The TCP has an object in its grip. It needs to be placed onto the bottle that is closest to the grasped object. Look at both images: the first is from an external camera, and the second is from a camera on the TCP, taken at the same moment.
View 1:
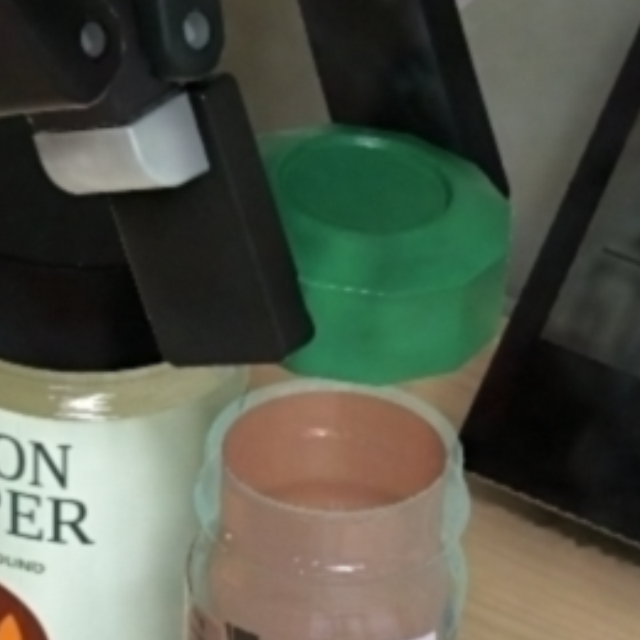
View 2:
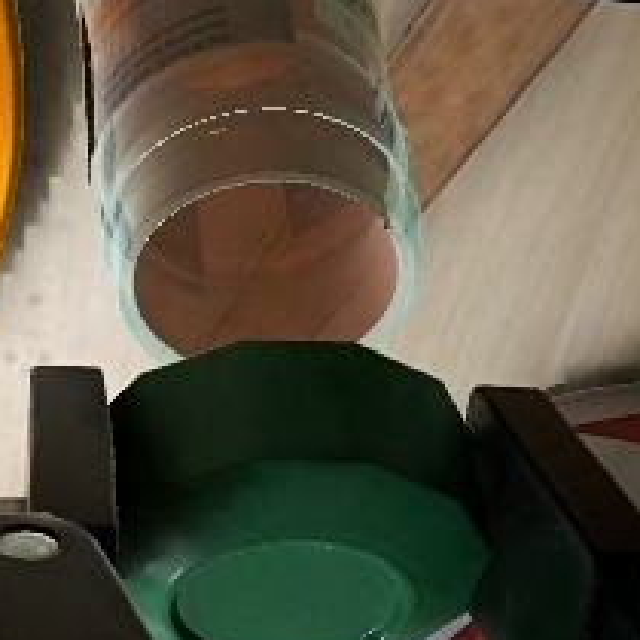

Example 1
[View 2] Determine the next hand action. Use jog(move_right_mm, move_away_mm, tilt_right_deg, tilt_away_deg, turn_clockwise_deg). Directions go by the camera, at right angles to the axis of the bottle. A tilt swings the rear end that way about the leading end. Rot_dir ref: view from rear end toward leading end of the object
jog(1.7, -1.6, 0, -5, 0)
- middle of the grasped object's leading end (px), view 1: (348, 295)
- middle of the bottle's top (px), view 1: (334, 445)
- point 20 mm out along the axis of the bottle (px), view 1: (340, 319)
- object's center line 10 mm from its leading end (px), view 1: (357, 231)
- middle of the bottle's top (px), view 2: (266, 287)
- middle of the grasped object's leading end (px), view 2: (271, 463)
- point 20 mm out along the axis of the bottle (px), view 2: (282, 414)
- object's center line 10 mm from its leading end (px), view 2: (280, 544)
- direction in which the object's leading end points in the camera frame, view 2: [0.02, -0.74, 0.67]
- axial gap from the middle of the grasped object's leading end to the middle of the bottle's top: 25 mm
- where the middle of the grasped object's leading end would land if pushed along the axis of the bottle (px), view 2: (252, 299)
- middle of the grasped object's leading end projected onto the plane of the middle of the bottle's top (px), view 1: (340, 455)
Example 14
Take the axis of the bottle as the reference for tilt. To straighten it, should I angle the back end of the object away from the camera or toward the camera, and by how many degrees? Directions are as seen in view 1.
Away from the camera, 2 degrees
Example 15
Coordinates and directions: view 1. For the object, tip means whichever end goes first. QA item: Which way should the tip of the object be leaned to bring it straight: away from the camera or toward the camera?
The tip should be leaned 2° toward the camera.
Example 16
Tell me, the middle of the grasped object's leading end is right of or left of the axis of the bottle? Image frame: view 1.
right
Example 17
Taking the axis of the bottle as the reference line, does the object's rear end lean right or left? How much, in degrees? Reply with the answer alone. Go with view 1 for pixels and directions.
5° right
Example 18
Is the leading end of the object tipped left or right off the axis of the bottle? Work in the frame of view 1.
left
